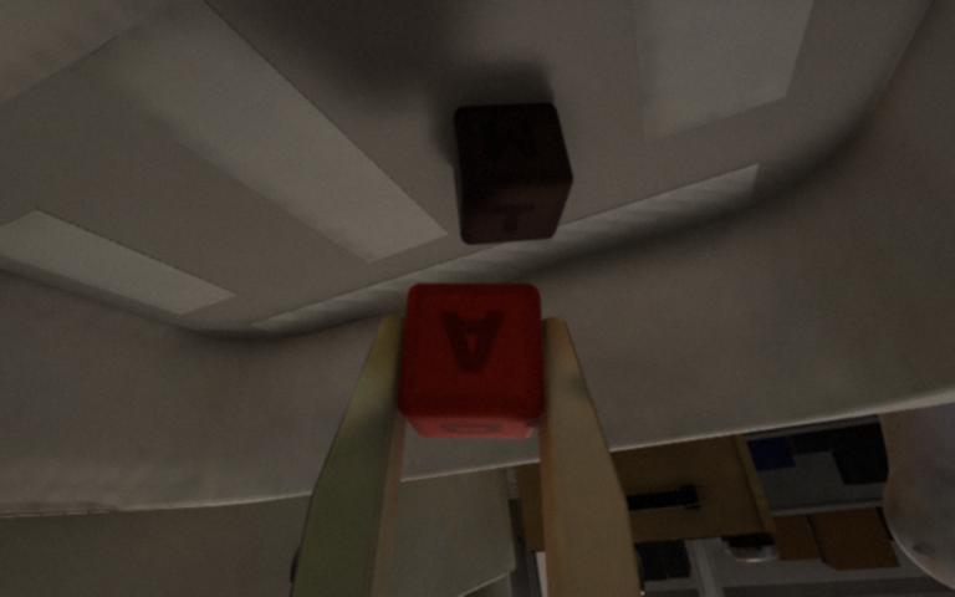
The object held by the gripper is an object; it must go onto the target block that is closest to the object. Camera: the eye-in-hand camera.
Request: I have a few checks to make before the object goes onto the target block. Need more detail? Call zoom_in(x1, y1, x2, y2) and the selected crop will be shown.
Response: zoom_in(270, 120, 630, 480)
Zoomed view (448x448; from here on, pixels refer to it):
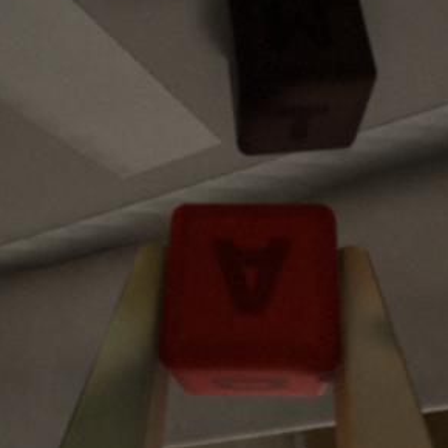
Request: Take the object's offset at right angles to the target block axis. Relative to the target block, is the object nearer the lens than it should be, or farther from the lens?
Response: Nearer
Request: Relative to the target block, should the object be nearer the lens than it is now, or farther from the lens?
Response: Farther
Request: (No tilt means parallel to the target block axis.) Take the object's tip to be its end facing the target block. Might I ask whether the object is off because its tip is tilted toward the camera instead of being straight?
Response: No
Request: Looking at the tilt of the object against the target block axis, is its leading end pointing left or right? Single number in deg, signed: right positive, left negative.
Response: +7
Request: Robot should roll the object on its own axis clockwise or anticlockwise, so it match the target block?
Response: clockwise
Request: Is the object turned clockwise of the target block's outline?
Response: No.
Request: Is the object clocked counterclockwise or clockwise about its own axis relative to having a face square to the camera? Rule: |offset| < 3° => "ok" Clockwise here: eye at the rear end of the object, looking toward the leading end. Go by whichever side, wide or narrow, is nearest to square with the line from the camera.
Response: ok
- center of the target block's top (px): x=303, y=123
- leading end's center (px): x=255, y=232
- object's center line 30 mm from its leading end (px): x=252, y=363
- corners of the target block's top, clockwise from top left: x=243, y=87, x=377, y=79, x=352, y=151, x=241, y=159
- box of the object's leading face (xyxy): [173, 198, 333, 260]
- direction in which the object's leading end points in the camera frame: [0.02, -0.90, 0.44]
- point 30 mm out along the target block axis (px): x=321, y=226
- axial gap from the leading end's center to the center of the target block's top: 31.7 mm
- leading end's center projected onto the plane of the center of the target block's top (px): x=241, y=119
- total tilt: 8°
